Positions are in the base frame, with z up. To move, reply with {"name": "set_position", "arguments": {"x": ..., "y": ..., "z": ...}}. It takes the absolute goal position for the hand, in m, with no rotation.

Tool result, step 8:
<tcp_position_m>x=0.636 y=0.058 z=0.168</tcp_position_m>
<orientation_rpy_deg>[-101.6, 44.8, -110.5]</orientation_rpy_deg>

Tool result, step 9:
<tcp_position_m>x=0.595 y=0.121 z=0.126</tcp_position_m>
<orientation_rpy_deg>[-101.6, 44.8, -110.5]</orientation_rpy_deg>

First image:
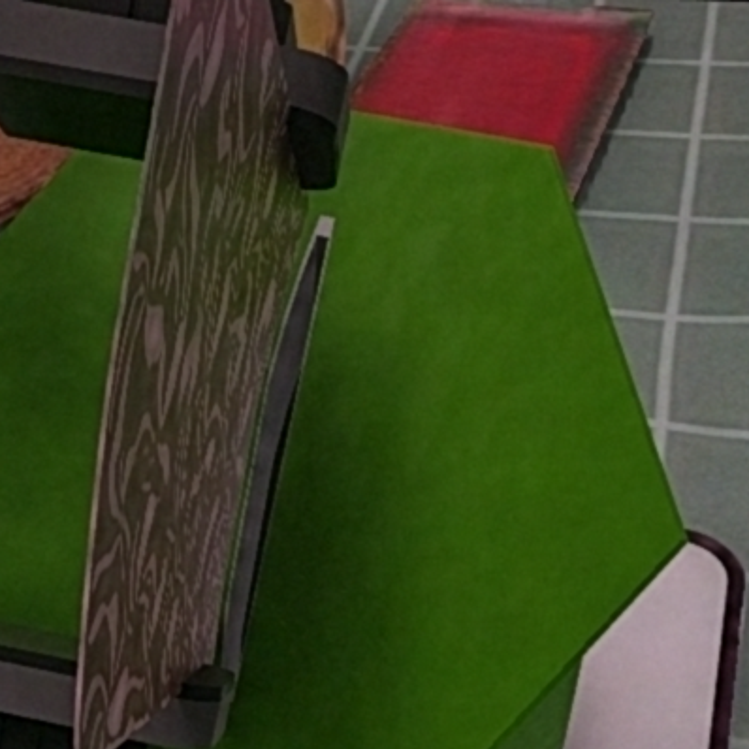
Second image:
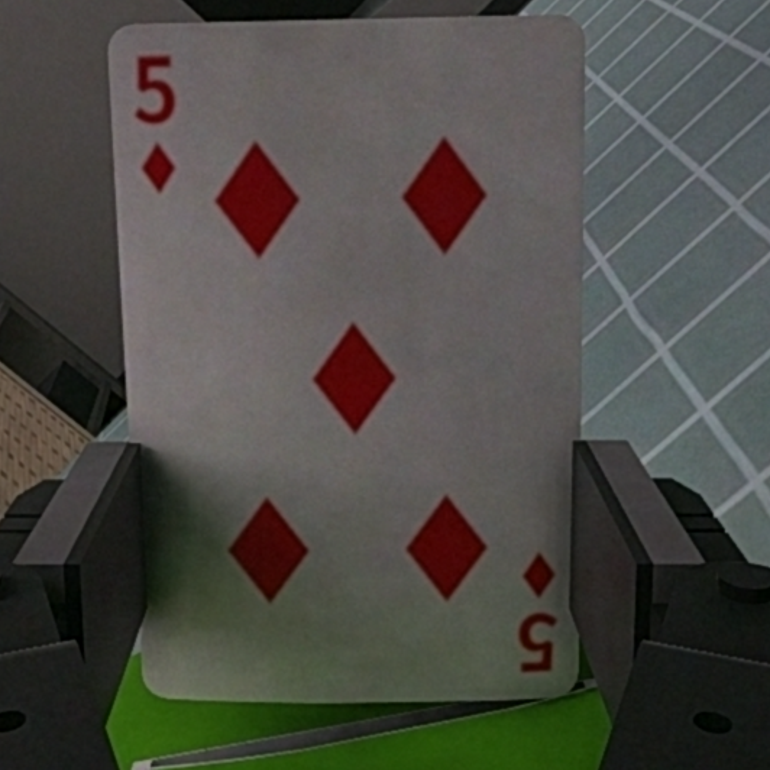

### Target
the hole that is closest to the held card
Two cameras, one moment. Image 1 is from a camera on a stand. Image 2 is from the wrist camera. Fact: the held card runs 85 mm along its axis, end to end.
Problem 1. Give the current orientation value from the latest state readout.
[-101.6, 44.8, -110.5]
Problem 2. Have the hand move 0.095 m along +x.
{"name": "set_position", "arguments": {"x": 0.690, "y": 0.121, "z": 0.126}}
